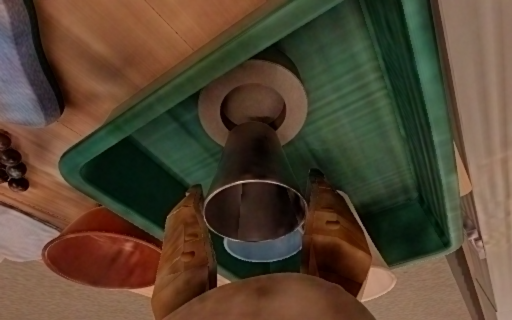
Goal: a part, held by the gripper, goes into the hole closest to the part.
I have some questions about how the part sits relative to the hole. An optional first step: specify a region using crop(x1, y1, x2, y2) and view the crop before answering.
crop(170, 50, 360, 240)
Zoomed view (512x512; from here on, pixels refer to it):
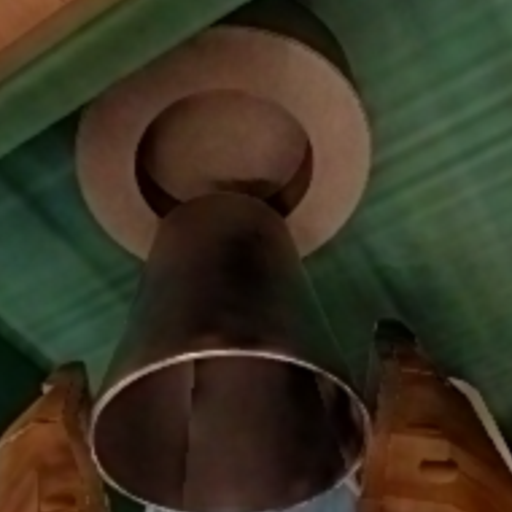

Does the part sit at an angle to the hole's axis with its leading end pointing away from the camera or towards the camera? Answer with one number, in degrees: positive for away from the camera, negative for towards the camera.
0

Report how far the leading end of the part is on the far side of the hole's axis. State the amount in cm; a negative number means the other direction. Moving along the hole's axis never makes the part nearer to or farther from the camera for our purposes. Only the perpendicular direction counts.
2.5

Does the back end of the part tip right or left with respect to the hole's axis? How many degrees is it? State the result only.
Left, 1 deg

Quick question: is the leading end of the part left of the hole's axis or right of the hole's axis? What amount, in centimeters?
Left, 0.2 cm

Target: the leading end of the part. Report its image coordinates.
x=222, y=245

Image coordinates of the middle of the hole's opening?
x=224, y=170

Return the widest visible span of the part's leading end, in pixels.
136 px

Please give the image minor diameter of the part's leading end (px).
104 px

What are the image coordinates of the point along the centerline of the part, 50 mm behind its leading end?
x=226, y=363

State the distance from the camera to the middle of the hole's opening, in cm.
23.0 cm

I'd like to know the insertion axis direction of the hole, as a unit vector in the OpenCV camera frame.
[-0.04, -0.69, 0.72]

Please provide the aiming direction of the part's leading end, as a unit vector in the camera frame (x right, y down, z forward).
[-0.03, -0.69, 0.72]

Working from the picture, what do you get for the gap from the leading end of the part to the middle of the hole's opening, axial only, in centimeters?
0.5 cm

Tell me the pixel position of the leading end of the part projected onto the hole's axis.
x=225, y=180

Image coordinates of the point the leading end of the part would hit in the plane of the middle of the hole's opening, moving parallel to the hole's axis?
x=222, y=234
